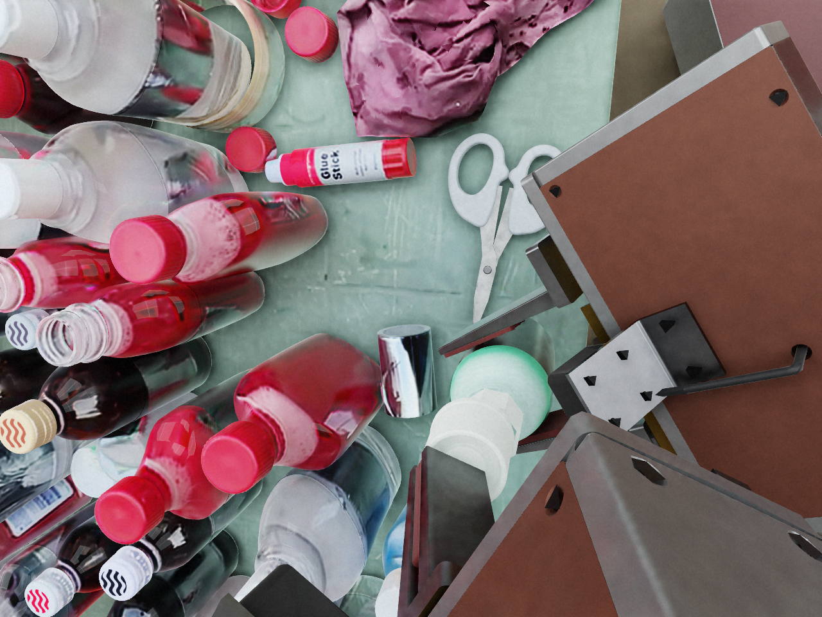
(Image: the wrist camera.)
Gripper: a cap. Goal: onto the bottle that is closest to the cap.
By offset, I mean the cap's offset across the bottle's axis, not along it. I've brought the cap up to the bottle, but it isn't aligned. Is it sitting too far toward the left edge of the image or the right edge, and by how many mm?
The left edge, 5 mm
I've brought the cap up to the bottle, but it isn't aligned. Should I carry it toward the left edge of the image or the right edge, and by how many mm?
The right edge, 5 mm
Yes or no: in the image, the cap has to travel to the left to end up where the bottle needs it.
No
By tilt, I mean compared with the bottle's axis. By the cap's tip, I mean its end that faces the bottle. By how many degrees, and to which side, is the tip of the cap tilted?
3° to the left
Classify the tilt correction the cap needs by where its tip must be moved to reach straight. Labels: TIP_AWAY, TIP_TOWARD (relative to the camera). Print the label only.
TIP_AWAY
